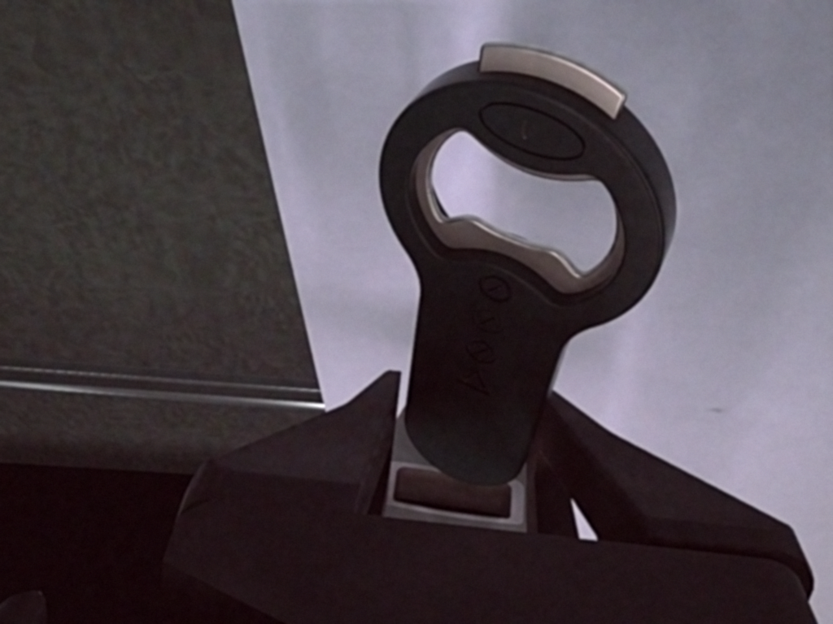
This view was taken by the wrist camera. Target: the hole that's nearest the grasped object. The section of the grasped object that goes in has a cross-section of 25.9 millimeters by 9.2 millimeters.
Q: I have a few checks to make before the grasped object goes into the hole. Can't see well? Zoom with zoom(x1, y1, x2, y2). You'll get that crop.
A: zoom(190, 150, 640, 600)
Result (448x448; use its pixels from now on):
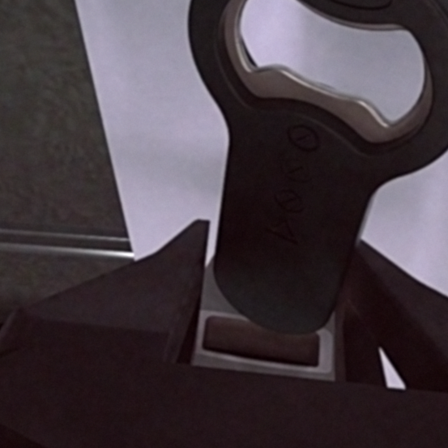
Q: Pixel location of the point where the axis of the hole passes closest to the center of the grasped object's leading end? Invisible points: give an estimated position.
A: (271, 305)
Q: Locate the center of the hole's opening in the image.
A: (261, 341)
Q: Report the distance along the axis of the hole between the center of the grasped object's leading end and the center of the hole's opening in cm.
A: 1.50 cm
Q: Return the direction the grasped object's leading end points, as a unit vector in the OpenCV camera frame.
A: [-0.10, 0.67, 0.74]
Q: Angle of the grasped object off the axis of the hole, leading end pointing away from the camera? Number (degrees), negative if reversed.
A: -0.8
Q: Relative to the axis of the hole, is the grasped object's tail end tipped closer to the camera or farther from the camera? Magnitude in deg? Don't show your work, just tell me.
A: Farther, 0.8 degrees
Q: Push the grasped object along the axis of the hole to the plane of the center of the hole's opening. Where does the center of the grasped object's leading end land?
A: (259, 348)
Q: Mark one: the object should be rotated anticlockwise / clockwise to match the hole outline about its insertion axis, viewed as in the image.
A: anticlockwise
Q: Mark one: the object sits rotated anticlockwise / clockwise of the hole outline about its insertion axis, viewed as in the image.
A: clockwise
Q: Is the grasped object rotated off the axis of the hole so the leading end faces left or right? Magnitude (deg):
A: Right, 0.9 degrees
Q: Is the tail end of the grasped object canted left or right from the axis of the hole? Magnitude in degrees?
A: Left, 0.9 degrees
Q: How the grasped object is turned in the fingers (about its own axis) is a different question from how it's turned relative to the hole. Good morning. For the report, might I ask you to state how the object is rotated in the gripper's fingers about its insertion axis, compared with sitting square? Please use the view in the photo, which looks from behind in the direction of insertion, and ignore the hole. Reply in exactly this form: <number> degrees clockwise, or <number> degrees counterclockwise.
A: 21.4 degrees clockwise
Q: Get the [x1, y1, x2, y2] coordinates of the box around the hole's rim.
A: [200, 313, 320, 370]
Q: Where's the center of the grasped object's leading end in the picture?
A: (268, 312)
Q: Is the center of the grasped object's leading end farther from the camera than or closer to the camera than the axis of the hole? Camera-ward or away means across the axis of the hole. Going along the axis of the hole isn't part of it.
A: Closer
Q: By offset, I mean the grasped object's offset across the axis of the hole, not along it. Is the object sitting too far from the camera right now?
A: No
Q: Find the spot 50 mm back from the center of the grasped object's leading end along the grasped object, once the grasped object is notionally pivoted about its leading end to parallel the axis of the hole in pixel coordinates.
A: (312, 157)
